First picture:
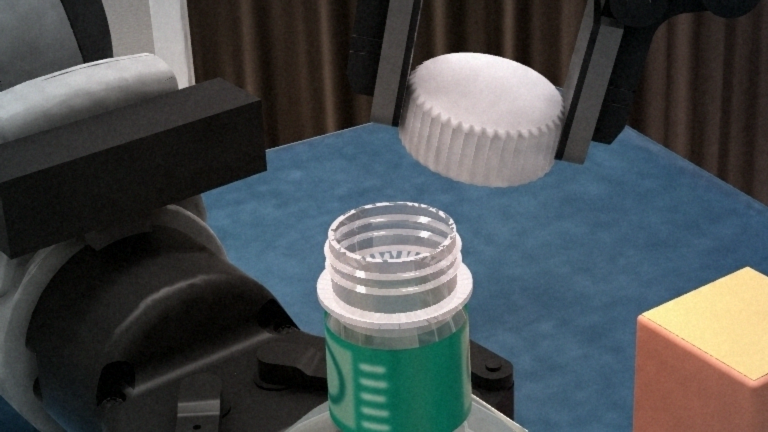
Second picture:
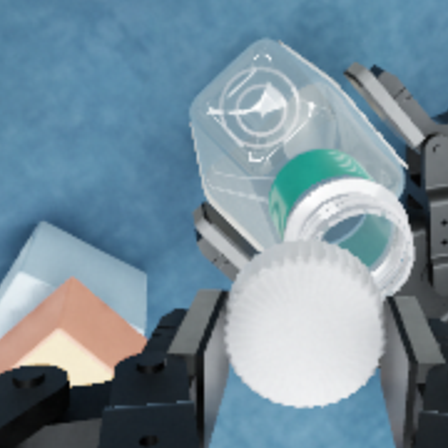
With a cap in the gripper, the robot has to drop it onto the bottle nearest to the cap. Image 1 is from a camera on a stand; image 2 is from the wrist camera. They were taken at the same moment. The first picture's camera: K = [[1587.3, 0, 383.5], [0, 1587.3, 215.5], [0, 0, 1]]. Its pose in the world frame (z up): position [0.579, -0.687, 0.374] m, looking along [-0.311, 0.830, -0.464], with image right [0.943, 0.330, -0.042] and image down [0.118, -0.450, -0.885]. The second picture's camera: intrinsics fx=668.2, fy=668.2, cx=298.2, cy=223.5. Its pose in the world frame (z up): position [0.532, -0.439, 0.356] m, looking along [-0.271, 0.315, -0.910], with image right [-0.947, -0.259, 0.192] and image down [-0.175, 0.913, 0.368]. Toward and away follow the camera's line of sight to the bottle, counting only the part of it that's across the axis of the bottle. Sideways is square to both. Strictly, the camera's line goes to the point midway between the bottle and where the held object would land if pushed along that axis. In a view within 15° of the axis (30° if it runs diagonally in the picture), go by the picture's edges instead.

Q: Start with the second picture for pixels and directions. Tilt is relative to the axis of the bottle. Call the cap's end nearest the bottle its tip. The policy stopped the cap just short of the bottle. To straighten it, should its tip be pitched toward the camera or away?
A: Its tip should be pitched toward the camera.
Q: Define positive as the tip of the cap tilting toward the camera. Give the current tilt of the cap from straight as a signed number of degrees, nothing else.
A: -11
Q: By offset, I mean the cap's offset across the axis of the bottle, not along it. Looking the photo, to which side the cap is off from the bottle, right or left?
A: Left
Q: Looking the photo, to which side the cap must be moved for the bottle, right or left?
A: Right
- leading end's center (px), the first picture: [476, 142]
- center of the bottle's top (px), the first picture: [392, 230]
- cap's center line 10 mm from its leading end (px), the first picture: [485, 105]
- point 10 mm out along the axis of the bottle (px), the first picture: [390, 193]
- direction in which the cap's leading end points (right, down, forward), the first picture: [-0.16, 0.81, 0.56]
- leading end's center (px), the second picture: [305, 311]
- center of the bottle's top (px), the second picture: [361, 260]
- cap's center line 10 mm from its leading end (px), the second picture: [304, 329]
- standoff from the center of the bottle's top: 22.3 mm
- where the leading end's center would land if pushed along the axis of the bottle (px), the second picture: [288, 270]
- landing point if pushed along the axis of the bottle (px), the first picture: [478, 228]
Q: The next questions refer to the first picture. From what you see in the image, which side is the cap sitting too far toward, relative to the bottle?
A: The right
